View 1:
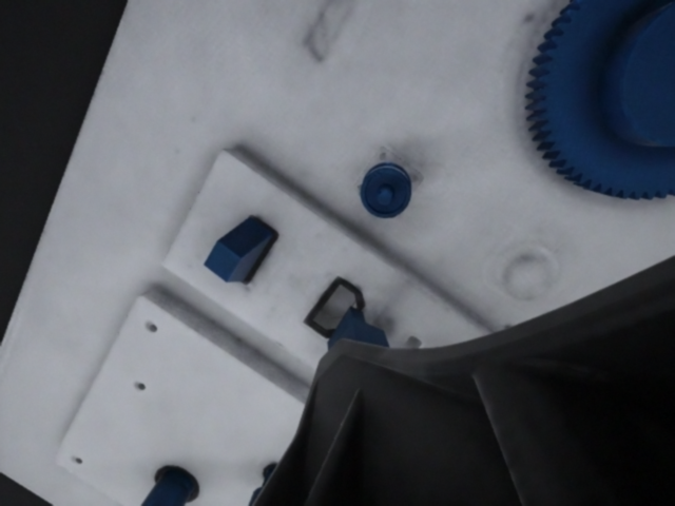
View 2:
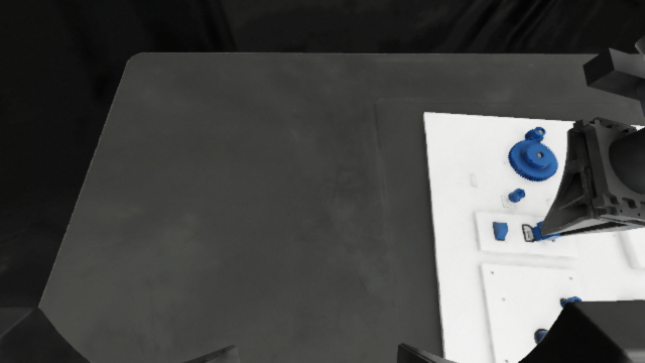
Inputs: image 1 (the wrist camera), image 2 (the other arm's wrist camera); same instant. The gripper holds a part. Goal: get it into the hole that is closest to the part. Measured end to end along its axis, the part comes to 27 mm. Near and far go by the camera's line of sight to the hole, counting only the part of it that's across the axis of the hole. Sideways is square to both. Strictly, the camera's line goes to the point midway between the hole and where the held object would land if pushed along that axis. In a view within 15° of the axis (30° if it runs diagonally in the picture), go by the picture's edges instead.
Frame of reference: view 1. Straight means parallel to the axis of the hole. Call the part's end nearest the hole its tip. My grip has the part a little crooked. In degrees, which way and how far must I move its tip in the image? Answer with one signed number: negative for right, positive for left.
-13°

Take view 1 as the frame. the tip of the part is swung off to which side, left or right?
left

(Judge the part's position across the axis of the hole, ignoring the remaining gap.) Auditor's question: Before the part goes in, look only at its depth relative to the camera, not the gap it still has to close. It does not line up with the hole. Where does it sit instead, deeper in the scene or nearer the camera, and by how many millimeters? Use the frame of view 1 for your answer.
Deeper in the scene, 4.7 mm

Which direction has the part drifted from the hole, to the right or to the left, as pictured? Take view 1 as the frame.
It has drifted to the right.
